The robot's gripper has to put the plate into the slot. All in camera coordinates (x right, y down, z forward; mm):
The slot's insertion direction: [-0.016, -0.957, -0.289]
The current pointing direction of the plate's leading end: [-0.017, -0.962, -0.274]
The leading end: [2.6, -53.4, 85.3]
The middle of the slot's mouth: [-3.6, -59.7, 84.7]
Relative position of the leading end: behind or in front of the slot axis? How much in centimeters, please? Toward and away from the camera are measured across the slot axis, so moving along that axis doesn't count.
0.1 cm in front
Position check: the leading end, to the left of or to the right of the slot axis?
Right
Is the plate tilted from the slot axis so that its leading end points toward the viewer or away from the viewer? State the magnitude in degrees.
1 degree away
